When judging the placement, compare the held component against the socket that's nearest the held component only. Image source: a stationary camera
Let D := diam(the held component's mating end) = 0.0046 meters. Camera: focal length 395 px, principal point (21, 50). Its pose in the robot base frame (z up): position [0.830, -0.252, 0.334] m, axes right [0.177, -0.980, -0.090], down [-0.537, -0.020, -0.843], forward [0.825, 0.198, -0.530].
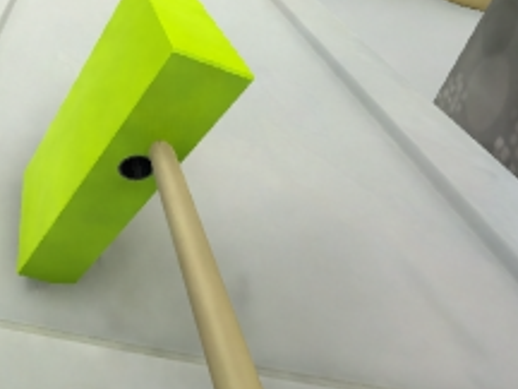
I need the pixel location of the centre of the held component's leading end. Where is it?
(159, 147)
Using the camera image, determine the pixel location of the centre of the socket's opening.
(136, 168)
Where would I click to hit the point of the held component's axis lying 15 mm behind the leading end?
(182, 219)
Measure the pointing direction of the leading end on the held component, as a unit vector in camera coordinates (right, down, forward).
[0.07, -0.50, 0.86]
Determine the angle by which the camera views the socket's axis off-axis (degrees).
49.7
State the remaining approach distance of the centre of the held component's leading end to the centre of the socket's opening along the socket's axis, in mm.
2 mm
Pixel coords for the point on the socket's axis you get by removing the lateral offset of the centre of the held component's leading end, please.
(138, 174)
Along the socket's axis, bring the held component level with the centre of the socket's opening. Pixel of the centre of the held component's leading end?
(157, 140)
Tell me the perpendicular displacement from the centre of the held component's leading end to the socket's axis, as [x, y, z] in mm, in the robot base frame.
[-0.4, 3.2, -7.2]
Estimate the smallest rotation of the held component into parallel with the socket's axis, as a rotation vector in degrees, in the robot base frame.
[0, -3, 0]
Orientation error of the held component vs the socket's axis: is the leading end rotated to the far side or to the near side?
far side
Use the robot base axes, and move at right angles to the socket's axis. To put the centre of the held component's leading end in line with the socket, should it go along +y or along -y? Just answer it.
+y
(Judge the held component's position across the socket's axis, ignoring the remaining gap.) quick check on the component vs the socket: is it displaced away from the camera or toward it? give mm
toward the camera, 6 mm
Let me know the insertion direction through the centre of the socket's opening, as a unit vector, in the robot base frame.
[0.99, 0.12, 0.00]
